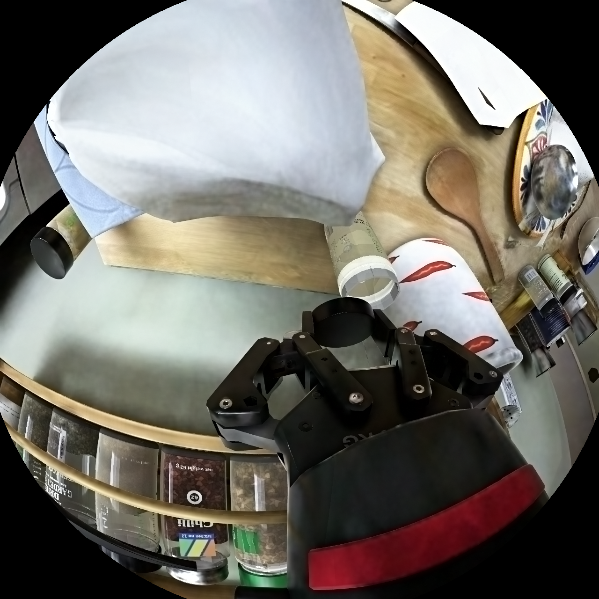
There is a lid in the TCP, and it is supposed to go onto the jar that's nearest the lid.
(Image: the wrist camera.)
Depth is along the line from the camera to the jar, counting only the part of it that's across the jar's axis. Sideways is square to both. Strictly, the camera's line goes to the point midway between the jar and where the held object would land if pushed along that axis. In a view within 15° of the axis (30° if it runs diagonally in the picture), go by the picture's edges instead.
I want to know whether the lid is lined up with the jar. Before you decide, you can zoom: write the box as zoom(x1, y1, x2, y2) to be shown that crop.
zoom(250, 190, 460, 400)
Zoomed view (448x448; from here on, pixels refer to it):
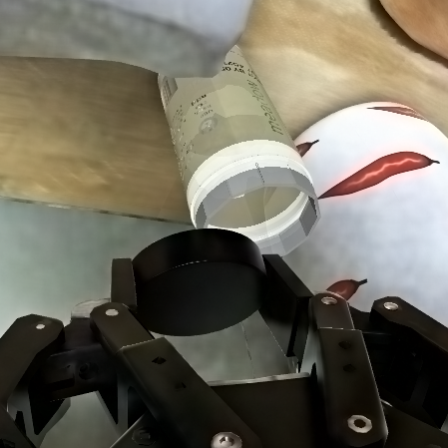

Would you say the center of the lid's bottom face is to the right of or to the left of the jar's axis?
Left

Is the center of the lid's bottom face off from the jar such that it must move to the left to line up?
No

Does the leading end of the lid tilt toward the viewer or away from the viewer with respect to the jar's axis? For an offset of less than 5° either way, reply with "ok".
ok

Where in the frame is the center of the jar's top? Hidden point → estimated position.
x=261, y=228

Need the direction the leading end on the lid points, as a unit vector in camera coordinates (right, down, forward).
[-0.04, -0.76, 0.65]

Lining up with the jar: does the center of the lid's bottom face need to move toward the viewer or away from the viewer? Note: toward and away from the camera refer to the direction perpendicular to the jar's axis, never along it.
Toward

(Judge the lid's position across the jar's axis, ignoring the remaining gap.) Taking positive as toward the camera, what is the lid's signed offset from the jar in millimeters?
-9.9 mm

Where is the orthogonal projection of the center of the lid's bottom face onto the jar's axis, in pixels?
x=265, y=237

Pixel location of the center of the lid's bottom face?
x=194, y=273

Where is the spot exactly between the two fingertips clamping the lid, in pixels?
x=193, y=277

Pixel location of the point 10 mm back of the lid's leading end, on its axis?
x=199, y=296

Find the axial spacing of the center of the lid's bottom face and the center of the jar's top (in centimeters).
0.41 cm

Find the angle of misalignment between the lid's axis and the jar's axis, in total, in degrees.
1°
